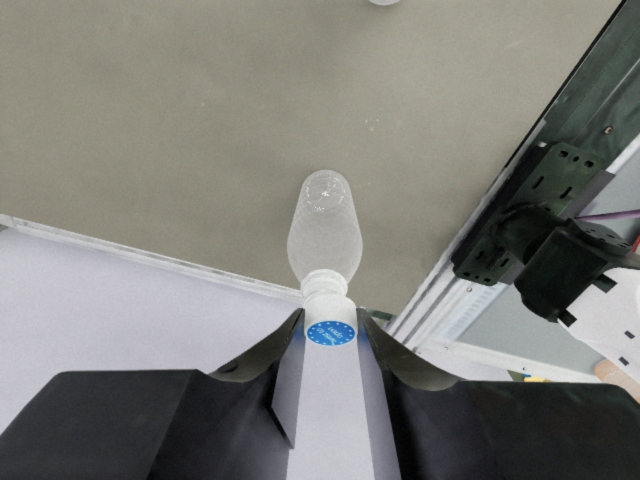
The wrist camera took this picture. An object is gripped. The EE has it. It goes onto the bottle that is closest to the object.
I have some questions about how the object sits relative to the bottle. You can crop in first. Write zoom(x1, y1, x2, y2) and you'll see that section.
zoom(280, 260, 380, 360)
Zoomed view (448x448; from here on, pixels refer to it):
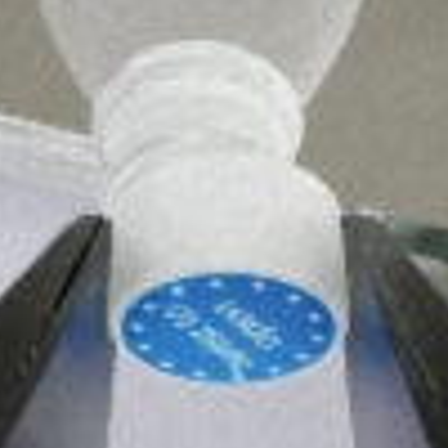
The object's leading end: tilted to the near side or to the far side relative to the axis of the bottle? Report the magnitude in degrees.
Near side, 9°
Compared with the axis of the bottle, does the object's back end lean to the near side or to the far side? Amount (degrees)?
Far side, 9°
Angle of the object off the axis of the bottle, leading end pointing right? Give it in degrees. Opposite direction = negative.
0
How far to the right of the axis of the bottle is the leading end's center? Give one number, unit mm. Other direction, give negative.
4.3
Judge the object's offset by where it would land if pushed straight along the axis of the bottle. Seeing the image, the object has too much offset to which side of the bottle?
The right
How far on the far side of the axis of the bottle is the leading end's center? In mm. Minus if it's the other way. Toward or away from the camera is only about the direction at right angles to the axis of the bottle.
-5.5
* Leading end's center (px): (226, 222)
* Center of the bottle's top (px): (195, 224)
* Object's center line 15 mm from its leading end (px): (227, 328)
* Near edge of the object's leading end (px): (228, 151)
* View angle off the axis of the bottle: 47°
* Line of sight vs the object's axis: 56°
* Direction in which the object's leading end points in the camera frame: [0.02, -0.65, 0.76]
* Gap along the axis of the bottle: 4.7 mm
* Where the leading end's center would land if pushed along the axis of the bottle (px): (226, 196)
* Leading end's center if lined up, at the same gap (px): (194, 251)
